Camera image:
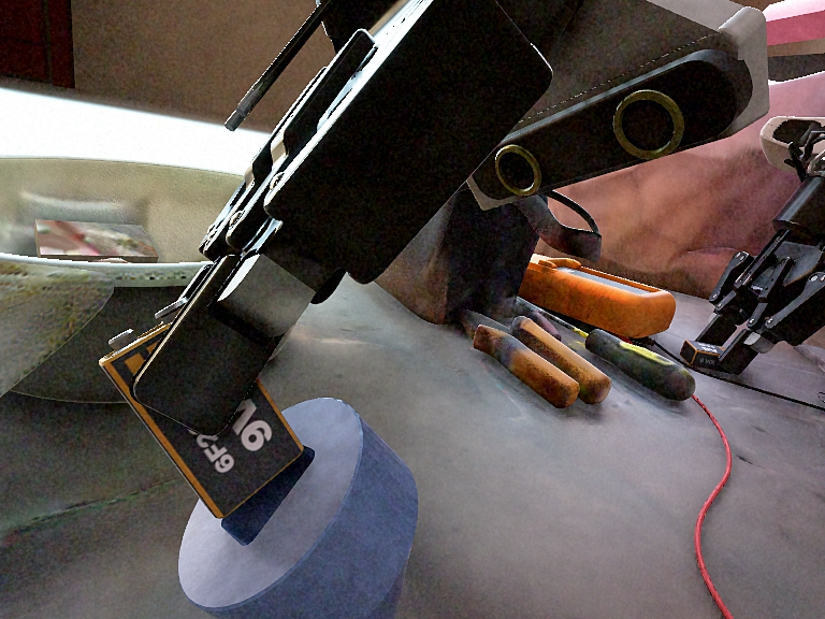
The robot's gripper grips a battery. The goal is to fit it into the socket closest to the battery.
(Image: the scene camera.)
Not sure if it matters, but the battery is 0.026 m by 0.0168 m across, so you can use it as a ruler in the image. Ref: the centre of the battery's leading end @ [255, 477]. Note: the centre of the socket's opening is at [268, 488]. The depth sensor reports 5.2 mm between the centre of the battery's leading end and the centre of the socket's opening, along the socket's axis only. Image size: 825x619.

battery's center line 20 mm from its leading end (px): [212, 415]
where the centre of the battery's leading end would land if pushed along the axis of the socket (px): [269, 488]
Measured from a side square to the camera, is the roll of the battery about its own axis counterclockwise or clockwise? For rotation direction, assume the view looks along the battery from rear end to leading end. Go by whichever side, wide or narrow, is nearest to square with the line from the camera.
counterclockwise
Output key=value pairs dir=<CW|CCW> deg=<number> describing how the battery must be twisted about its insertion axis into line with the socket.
dir=CCW deg=2.6
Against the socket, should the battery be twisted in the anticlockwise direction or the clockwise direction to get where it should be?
anticlockwise
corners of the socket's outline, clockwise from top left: [285, 436], [319, 452], [246, 549], [217, 523]
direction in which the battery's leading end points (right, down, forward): [0.46, 0.85, 0.26]
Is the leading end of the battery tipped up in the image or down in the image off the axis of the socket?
down
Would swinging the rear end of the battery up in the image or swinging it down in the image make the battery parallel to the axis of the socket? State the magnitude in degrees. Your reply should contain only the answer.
13.8° down
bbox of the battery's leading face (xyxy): [203, 439, 308, 523]
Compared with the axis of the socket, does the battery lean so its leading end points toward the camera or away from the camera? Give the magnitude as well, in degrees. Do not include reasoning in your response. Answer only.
8.1° toward
